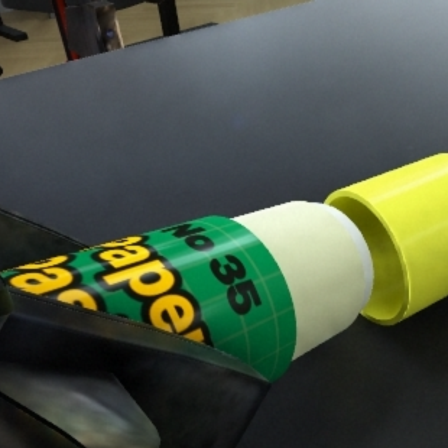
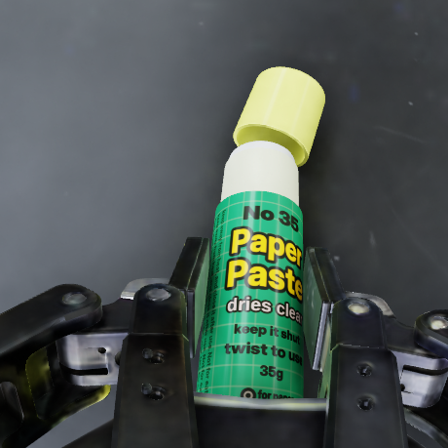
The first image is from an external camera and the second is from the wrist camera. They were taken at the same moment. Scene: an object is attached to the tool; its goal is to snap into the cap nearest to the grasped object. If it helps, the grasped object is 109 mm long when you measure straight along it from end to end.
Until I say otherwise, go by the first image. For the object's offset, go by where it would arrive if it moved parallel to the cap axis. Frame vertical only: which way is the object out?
Toward the top
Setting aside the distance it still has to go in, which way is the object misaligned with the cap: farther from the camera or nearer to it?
Nearer
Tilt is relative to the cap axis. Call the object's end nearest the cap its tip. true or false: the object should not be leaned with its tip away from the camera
true
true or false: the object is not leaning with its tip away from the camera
false
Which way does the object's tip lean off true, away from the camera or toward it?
Away
